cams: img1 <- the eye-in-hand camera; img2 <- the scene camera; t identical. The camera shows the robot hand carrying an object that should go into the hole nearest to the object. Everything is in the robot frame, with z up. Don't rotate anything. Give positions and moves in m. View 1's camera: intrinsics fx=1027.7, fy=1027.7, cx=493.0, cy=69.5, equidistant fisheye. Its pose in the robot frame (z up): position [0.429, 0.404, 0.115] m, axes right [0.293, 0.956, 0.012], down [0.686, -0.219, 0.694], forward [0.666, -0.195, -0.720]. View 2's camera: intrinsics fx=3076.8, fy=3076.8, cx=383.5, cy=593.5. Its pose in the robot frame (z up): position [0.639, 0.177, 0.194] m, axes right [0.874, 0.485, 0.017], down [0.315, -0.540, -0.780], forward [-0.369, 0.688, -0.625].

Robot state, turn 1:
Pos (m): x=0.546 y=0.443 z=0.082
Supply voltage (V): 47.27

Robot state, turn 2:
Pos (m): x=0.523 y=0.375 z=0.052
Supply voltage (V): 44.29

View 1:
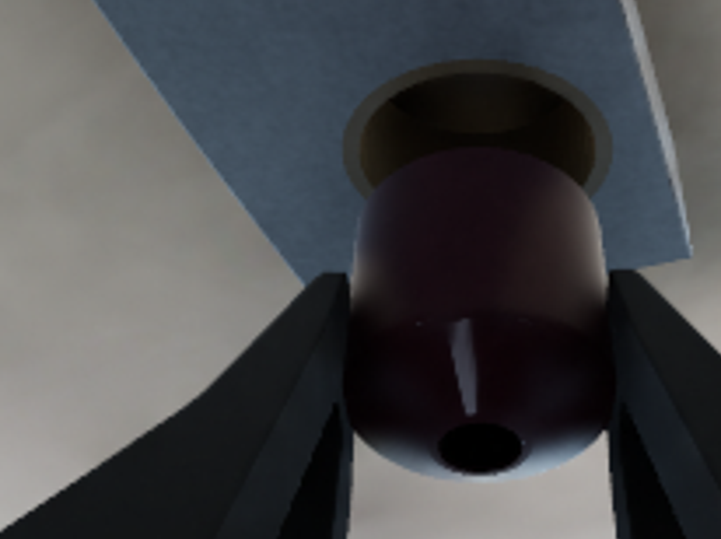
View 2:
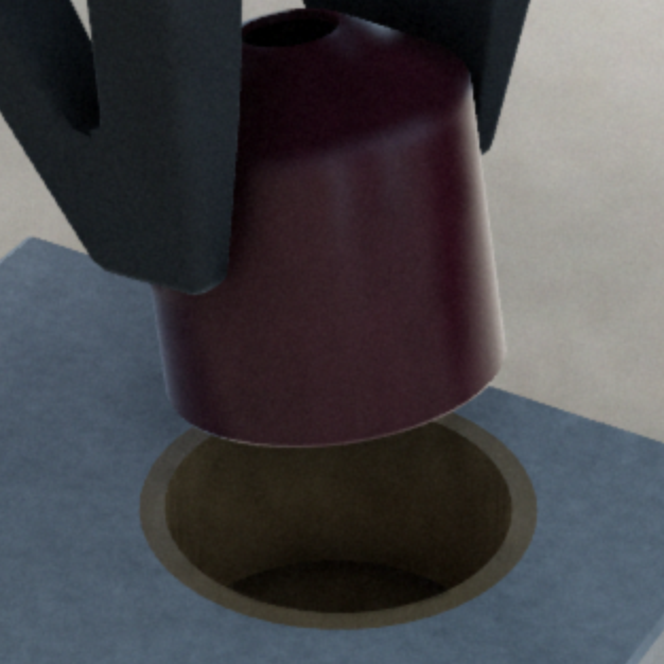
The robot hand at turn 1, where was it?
x=0.546 y=0.443 z=0.082

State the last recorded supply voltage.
44.29 V
